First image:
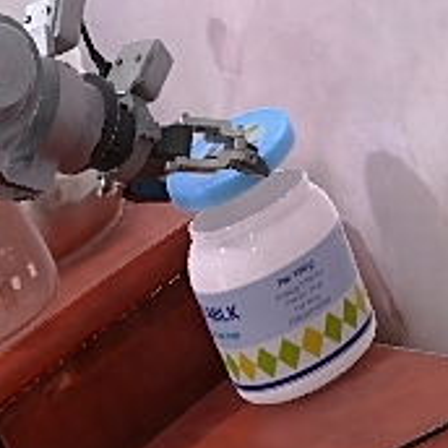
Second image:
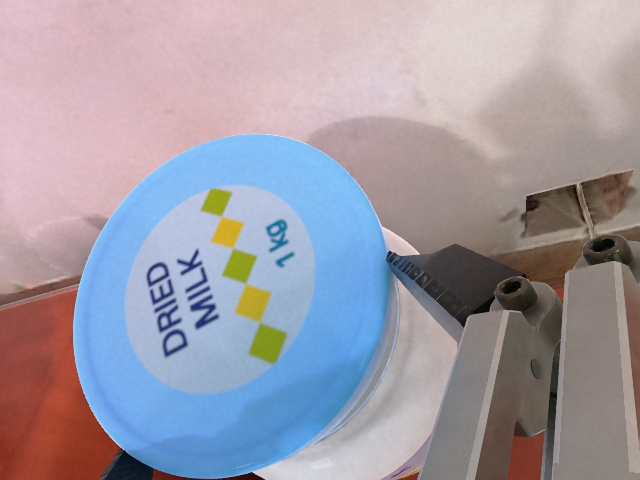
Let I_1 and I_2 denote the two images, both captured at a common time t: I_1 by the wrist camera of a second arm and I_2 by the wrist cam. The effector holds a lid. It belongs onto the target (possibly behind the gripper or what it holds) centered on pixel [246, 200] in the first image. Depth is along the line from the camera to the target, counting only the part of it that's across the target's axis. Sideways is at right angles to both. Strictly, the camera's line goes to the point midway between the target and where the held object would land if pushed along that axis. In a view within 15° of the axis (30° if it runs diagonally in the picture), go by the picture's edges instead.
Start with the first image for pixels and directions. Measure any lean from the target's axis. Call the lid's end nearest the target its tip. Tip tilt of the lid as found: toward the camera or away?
As found, the tip is tilted 10.0° away from the camera.
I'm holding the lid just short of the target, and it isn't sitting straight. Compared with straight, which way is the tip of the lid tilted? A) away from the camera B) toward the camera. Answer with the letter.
A
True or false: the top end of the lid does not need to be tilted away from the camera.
False
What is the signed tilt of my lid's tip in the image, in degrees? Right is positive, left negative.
4.8°
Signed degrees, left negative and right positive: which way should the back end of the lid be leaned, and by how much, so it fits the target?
+4.8°
